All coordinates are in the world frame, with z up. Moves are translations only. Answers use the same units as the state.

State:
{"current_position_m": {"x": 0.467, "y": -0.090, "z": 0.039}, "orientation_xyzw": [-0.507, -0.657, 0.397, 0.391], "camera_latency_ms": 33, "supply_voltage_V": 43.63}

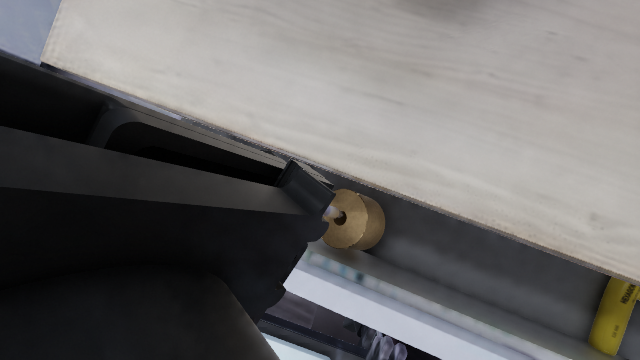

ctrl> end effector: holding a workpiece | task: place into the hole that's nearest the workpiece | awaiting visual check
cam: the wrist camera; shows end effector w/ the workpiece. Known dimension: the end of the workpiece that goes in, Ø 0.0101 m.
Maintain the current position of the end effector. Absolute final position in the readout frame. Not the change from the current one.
{"x": 0.467, "y": -0.090, "z": 0.039}
